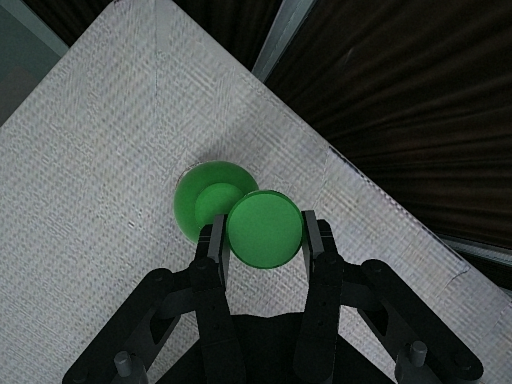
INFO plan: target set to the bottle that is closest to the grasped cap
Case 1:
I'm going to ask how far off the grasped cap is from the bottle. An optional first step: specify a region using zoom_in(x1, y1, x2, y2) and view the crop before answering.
zoom_in(130, 150, 310, 330)
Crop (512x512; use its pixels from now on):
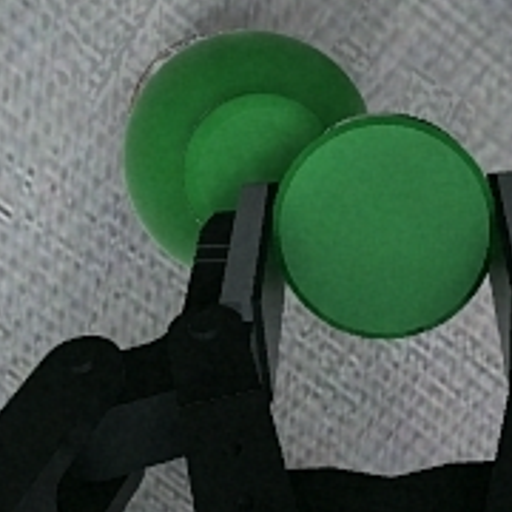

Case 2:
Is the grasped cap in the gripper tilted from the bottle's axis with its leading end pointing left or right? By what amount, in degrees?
9 deg right

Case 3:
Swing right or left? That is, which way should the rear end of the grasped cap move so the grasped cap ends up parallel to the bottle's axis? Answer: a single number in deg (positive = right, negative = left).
9

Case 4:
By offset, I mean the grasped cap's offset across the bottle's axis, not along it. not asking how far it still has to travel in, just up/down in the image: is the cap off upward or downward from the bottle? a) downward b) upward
a

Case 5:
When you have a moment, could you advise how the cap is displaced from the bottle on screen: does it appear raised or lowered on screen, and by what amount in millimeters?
Lowered, 6.6 mm

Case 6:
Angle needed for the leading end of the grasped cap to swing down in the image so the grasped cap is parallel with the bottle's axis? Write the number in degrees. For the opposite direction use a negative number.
1
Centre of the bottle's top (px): (262, 172)
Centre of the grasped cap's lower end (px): (384, 216)
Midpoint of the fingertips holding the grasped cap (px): (384, 234)

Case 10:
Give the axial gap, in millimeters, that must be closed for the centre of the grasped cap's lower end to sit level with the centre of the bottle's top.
Hard to tell from nearly end-on: about 18 to 43 mm. A side view would settle it.
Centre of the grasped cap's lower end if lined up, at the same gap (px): (269, 183)
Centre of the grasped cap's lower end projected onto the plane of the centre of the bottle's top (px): (365, 202)
